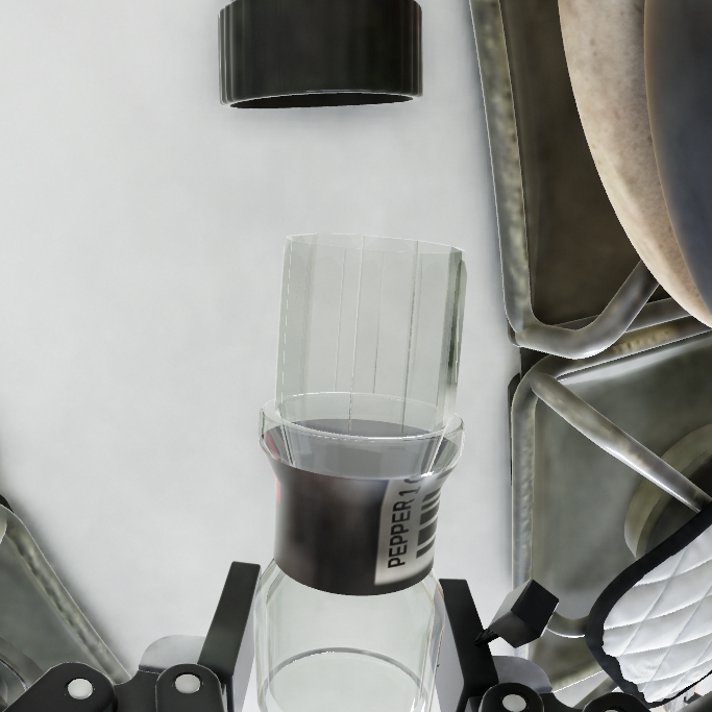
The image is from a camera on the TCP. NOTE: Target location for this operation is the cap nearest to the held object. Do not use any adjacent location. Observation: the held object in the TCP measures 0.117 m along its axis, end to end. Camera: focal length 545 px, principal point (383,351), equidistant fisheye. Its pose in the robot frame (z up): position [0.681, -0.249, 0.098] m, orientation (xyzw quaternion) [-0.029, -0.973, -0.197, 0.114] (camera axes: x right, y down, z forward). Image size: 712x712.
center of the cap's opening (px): (321,100)
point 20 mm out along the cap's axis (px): (324,191)
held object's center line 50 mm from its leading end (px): (358,479)
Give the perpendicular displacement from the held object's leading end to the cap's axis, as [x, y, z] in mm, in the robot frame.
[8.4, 0.1, -12.9]
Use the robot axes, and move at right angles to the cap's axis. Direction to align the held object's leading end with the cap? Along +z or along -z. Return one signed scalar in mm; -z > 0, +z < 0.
+12.9
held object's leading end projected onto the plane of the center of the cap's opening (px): (372,95)
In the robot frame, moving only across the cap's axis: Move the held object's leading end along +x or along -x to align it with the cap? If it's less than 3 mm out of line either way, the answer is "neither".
+x
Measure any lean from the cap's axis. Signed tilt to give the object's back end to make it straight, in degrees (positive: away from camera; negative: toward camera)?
+15.1°
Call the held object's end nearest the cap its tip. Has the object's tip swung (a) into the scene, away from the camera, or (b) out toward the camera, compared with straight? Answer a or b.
a
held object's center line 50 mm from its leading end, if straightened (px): (379,453)
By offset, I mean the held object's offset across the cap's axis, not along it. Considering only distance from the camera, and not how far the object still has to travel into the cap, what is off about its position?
It is too close to the camera
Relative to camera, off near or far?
Near
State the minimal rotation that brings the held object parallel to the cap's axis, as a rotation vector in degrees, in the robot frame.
[-14, 0, 9]
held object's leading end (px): (375,243)
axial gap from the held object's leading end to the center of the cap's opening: 29.9 mm
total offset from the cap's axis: 15.4 mm
